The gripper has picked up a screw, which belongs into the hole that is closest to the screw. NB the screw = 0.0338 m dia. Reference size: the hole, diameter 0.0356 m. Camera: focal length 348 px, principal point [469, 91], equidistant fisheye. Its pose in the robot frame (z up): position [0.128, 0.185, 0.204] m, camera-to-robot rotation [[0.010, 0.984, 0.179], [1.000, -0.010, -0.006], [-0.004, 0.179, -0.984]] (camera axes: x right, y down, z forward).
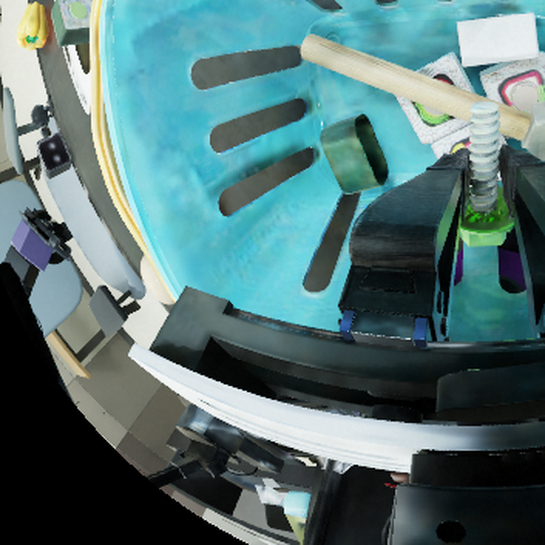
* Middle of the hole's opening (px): [488, 296]
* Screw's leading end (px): [483, 228]
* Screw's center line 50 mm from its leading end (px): [484, 127]
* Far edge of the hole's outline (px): [488, 276]
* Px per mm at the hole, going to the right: 1.8
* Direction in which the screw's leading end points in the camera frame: [0.01, 0.95, 0.32]
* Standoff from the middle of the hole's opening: 56.5 mm
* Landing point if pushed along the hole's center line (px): [482, 313]
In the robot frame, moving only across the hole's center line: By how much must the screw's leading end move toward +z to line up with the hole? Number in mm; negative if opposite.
-13.9
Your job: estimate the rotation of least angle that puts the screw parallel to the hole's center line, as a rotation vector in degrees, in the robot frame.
[0, -9, 0]
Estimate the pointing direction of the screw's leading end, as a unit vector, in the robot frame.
[0.99, 0.00, -0.15]
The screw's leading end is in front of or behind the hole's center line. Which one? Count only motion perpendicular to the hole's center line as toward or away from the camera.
In front
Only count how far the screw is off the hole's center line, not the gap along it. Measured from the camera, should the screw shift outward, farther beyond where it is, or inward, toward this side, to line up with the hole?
Outward
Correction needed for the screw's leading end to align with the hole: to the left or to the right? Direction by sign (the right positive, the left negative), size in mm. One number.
3.2
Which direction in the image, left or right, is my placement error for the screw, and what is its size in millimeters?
Left, 3.2 mm
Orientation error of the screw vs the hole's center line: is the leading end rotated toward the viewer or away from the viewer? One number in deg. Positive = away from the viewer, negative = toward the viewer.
9
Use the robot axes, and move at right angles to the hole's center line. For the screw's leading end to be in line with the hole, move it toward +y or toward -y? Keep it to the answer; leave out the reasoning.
+y
